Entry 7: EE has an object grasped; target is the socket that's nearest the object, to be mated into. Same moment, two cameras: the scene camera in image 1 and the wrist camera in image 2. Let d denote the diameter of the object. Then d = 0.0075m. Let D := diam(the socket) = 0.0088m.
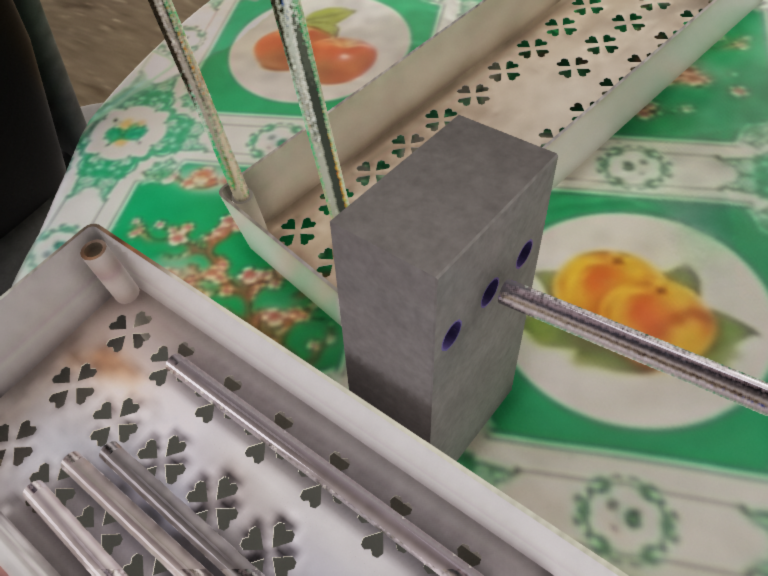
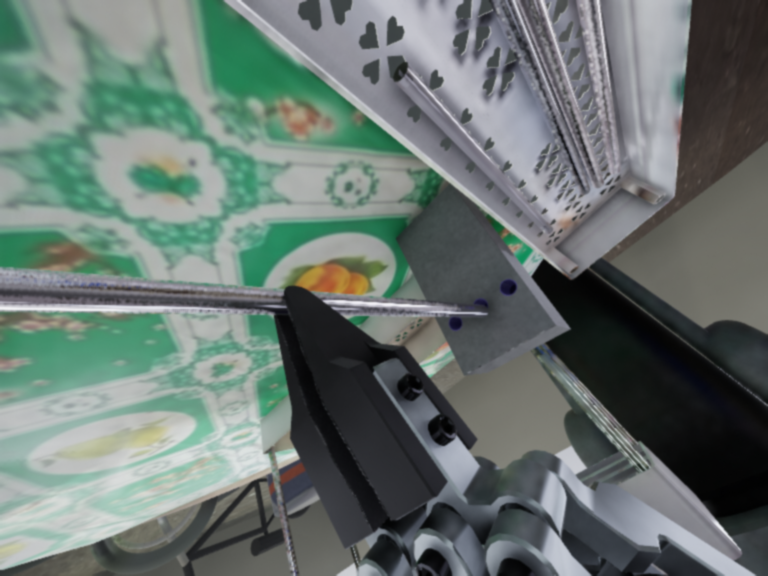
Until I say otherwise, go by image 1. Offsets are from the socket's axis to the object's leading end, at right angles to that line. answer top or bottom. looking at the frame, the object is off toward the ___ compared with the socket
top

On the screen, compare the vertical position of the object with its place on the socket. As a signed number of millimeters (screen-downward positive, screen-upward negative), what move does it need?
+2.3 mm

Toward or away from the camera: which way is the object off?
Toward the camera

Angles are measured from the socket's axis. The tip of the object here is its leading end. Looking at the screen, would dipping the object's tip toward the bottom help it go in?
No

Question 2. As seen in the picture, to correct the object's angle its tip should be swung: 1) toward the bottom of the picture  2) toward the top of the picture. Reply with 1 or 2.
2
